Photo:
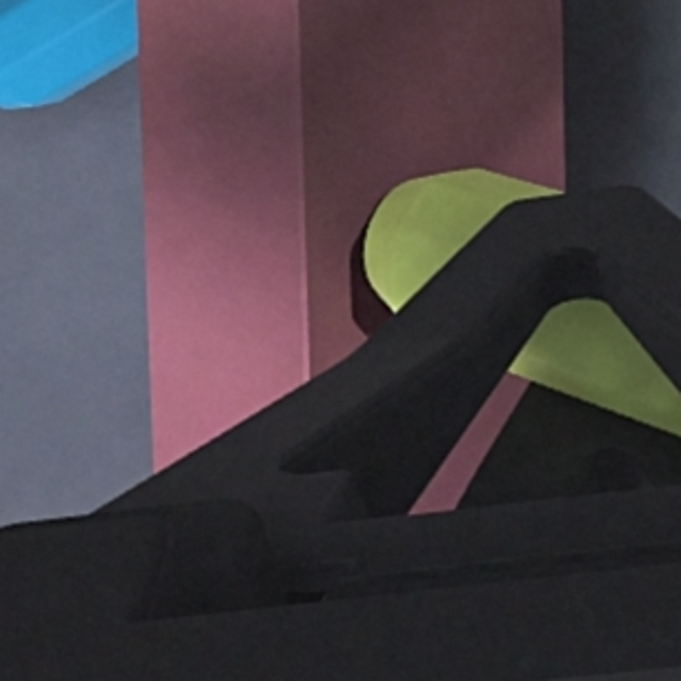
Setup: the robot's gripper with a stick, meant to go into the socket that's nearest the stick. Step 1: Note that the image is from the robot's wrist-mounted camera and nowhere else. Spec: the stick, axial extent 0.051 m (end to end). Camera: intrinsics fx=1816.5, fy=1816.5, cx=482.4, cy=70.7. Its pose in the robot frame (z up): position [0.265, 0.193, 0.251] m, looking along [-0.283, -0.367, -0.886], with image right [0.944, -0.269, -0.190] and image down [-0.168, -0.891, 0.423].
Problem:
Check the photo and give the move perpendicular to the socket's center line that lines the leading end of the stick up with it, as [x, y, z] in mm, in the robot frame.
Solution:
[1.5, -7.1, -3.1]
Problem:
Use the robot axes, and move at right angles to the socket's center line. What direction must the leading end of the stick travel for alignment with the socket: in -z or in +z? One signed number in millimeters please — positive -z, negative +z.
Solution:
3.1
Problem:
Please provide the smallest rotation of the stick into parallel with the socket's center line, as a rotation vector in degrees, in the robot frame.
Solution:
[-3, 3, 6]
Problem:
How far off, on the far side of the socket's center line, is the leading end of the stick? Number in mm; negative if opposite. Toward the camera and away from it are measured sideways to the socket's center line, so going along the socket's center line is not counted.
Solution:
-7.0
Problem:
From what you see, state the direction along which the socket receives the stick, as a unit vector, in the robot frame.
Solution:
[-0.89, 0.00, -0.45]
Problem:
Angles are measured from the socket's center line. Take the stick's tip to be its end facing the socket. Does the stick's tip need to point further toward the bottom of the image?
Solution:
Yes
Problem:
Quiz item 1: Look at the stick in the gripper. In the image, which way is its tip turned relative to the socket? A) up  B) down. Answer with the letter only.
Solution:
A
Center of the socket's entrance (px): (408, 271)
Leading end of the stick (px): (406, 239)
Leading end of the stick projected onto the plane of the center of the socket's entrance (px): (371, 234)
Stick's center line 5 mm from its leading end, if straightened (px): (440, 243)
